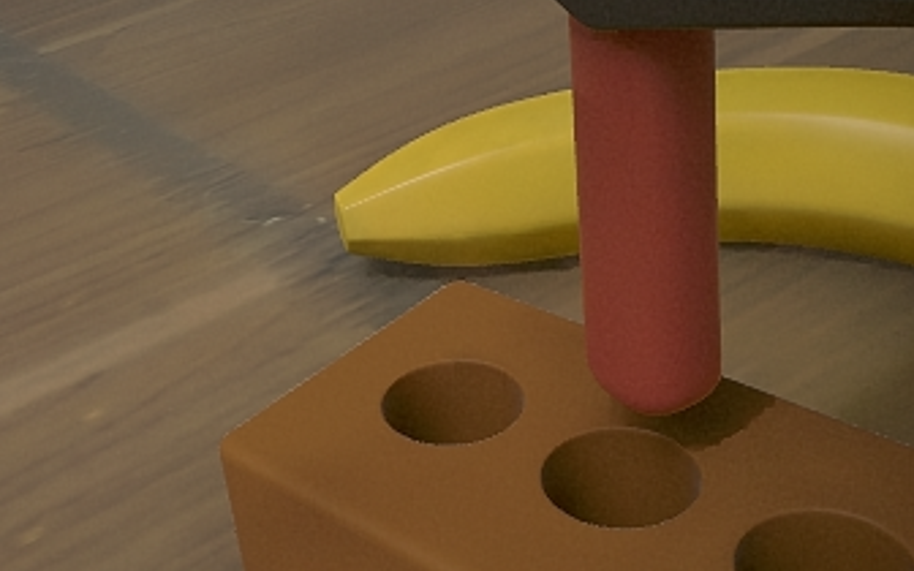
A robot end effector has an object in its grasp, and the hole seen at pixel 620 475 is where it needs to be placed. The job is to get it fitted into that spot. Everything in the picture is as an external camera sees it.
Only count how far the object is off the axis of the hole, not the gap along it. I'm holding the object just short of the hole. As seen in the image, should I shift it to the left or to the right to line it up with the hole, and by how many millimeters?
To the left, 3.9 mm

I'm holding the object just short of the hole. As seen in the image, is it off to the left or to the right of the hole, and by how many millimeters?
To the right, 3.9 mm

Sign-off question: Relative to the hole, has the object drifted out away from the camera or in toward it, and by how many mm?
Out away from the camera, 9.2 mm

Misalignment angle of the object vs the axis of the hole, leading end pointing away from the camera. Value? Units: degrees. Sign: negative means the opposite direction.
1
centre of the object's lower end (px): (653, 395)
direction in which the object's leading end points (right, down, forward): [0.11, 0.81, 0.58]
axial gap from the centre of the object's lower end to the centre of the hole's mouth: 6.1 mm
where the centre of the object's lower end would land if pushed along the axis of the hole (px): (652, 432)
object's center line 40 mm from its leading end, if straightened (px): (662, 112)
